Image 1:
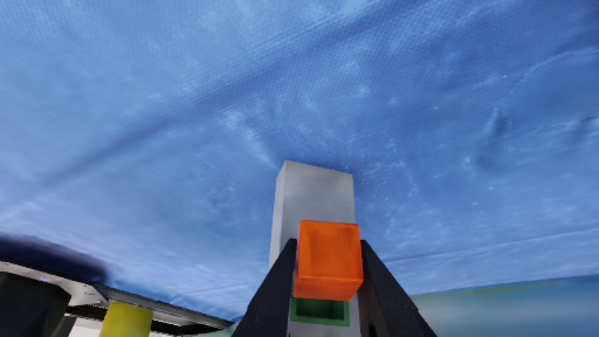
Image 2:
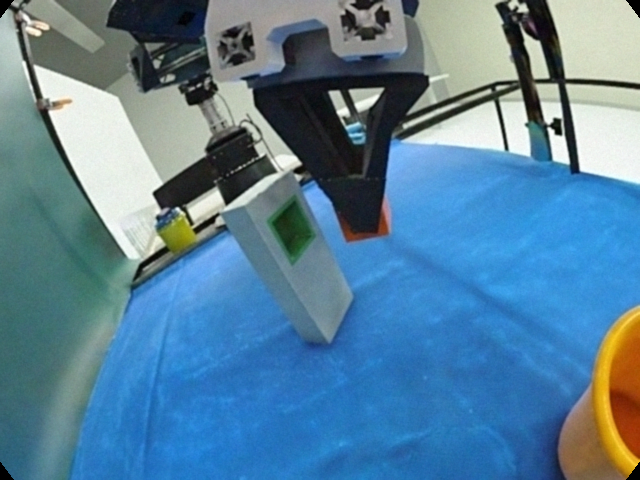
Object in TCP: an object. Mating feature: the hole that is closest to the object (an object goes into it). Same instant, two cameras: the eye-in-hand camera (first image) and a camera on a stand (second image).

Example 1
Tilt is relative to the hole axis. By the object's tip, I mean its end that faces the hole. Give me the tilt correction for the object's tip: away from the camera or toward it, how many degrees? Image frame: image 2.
Away from the camera, 13°

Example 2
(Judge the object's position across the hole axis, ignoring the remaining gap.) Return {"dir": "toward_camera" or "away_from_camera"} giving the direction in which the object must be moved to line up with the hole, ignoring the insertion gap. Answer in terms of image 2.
{"dir": "toward_camera"}

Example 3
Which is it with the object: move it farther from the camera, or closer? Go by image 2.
Move it closer to the camera, 10 mm.

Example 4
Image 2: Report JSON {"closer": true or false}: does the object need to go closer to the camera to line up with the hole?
{"closer": true}

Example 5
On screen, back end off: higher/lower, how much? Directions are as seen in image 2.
Higher, 3°

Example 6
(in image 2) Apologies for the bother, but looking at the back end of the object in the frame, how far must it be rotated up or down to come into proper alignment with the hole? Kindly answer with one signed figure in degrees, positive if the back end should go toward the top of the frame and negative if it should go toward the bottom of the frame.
-3°

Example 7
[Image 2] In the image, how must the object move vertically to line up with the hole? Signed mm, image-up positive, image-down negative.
-4 mm

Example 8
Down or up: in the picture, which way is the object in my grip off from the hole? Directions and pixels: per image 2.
up
